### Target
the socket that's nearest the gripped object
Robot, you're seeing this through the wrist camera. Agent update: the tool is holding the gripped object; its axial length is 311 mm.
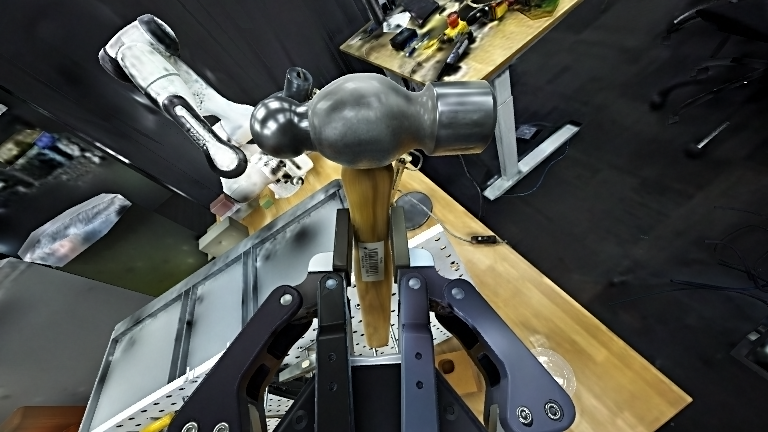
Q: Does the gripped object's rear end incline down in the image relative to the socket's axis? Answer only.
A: No
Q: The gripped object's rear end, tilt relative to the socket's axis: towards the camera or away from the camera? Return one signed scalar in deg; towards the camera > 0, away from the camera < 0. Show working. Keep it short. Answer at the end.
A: Leading end at [377, 338]
50 mm back along its center line: [376, 326]
If it were straight, that would be at [356, 330]
The difference has a component of 14.9 px towards the camera
At about 0.79 px/mm, that's 14.9 / 0.79 = 18.9 mm
Its rear end leans asin(18.9 / 50) = 22° that way, so its leading end points away from the camera
Final answer: 22
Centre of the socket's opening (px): [446, 366]
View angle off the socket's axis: 15°
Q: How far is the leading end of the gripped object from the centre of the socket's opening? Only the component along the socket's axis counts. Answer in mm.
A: Hard to tell from this far: probably 308 to 375 mm. A closer look would settle it.
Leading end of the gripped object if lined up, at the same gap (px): [377, 338]
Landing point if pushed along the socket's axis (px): [446, 366]
